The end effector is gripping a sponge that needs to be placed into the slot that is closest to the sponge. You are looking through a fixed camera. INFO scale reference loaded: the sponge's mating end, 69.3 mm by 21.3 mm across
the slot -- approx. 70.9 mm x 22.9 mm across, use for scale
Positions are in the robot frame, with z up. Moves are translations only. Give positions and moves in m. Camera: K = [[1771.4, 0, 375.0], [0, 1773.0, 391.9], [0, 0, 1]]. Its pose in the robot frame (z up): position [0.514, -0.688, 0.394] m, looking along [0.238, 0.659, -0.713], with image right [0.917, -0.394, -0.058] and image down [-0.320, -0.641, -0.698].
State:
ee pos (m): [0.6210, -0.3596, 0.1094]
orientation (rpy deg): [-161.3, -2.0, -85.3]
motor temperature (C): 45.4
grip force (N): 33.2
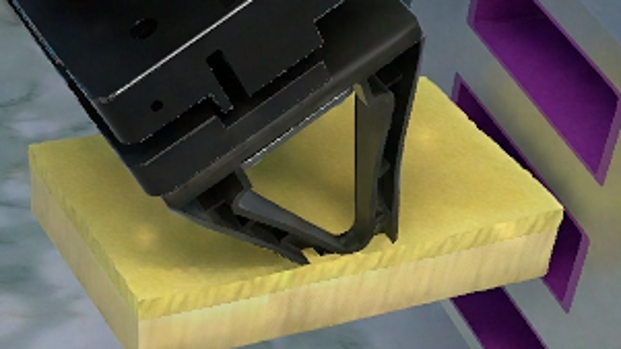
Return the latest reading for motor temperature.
45.4 C
